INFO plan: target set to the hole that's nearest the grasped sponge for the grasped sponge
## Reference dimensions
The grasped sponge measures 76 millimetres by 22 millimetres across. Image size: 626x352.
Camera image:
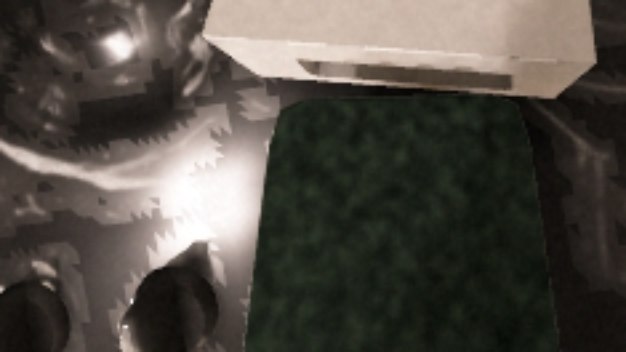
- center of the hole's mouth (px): [408, 75]
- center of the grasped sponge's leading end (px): [399, 100]
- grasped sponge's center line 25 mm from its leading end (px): [400, 187]
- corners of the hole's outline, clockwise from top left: [294, 58], [524, 75], [512, 91], [310, 75]
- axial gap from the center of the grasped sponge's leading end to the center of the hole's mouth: 0.0110 m
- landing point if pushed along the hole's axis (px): [402, 66]
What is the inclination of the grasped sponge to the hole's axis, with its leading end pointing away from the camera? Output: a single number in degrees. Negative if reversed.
1
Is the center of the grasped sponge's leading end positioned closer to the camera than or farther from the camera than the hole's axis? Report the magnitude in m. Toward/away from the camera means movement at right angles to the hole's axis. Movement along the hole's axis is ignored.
Can't tell exactly from this view: probably between 0.0250 m closer and 0.0080 m closer. I'd look again from closer, or from another side.
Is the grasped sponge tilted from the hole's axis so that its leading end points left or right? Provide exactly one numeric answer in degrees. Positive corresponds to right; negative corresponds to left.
-6
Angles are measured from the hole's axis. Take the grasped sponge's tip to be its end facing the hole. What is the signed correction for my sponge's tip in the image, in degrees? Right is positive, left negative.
6°
